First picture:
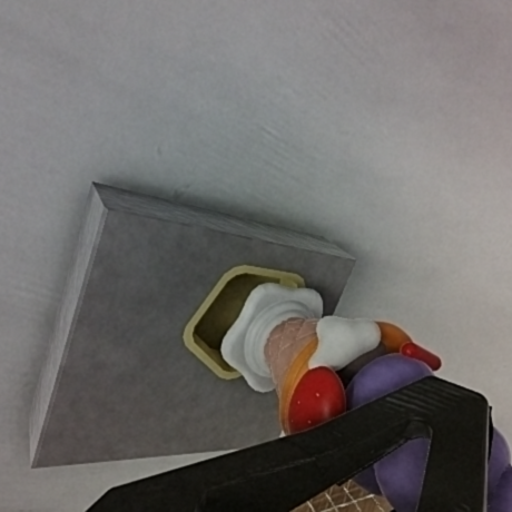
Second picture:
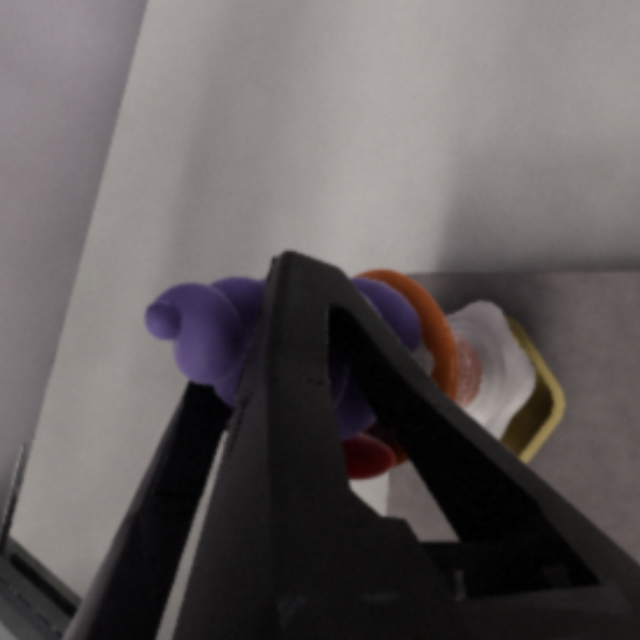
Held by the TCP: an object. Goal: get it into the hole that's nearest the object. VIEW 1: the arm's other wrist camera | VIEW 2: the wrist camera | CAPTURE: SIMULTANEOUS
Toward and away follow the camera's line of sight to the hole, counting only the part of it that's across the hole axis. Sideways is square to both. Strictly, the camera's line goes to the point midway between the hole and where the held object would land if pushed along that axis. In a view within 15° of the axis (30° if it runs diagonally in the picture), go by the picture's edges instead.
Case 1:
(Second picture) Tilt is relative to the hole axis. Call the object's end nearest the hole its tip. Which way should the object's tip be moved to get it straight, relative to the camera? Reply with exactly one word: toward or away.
away
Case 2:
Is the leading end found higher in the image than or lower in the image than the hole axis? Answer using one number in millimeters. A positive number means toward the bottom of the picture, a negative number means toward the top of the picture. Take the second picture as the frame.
-7
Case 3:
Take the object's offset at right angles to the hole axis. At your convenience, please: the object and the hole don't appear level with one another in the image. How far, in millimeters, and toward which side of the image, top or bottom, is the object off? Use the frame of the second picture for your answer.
Toward the top, 7 mm
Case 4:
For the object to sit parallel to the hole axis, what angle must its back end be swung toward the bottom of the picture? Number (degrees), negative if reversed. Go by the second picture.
1
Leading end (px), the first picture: (274, 333)
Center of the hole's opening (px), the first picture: (250, 322)
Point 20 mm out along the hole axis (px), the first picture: (275, 353)
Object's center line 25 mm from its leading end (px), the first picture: (314, 363)
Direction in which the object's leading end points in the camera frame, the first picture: [-0.51, -0.22, 0.83]
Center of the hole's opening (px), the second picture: (482, 396)
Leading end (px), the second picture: (472, 373)
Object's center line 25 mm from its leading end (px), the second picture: (419, 372)
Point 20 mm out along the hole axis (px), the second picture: (454, 398)
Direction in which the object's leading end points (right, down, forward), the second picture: [0.66, 0.15, 0.74]
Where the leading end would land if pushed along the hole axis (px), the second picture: (482, 373)
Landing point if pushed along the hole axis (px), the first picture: (265, 323)
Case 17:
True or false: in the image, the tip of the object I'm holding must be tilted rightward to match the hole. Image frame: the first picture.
True
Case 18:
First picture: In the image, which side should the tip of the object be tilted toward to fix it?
Right
